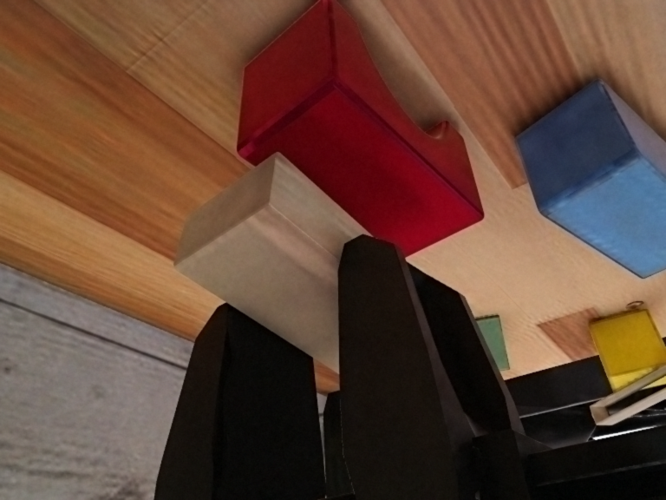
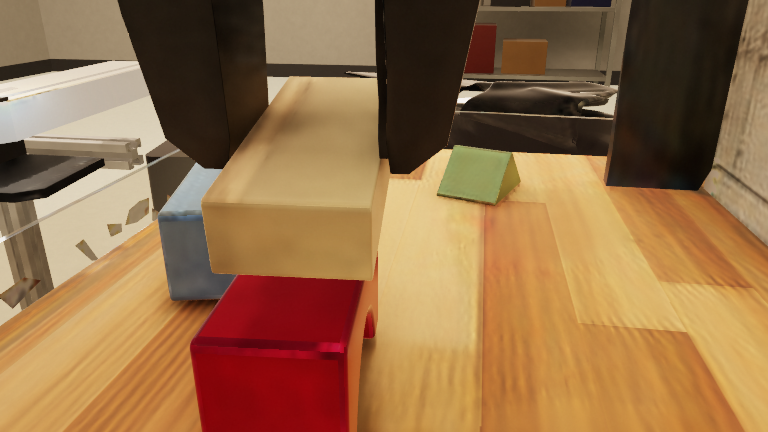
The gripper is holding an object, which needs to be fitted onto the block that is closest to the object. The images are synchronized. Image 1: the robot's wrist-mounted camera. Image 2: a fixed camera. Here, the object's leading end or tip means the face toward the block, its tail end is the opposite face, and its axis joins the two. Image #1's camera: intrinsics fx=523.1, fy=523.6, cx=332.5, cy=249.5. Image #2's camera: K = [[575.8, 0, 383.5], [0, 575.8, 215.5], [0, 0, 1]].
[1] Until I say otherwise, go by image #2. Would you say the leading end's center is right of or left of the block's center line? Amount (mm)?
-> 5.6 mm right
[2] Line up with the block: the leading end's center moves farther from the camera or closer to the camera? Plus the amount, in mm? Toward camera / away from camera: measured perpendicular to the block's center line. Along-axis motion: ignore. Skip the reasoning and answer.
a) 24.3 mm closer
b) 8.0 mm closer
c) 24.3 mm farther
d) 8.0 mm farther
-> d
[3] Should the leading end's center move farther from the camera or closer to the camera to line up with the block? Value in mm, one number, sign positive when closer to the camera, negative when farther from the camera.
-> -8.0
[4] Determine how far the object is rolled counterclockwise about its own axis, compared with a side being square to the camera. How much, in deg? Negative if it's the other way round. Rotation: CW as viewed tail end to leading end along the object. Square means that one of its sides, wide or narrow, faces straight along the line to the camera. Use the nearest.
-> -12
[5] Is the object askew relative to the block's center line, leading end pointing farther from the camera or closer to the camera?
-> Farther
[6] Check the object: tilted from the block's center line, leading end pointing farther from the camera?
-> Yes
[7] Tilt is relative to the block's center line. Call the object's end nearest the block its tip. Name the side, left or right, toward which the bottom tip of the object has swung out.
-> right
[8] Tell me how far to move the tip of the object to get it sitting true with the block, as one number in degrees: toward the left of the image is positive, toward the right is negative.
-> 2°
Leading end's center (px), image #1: [336, 269]
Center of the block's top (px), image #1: [372, 191]
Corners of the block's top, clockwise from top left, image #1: [232, 156], [335, 76], [488, 220], [396, 265]
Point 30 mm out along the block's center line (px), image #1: [386, 302]
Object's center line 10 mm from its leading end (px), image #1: [332, 308]
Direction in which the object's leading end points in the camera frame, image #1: [0.07, -0.74, 0.67]
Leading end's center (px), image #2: [324, 187]
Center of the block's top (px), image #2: [301, 269]
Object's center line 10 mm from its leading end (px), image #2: [321, 141]
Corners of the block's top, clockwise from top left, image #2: [273, 217], [379, 220], [347, 350], [184, 342]
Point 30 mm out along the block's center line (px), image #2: [294, 138]
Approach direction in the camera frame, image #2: [0.00, 0.93, 0.37]
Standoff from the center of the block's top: 21.7 mm
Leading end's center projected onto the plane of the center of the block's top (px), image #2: [328, 284]
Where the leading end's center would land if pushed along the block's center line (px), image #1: [331, 192]
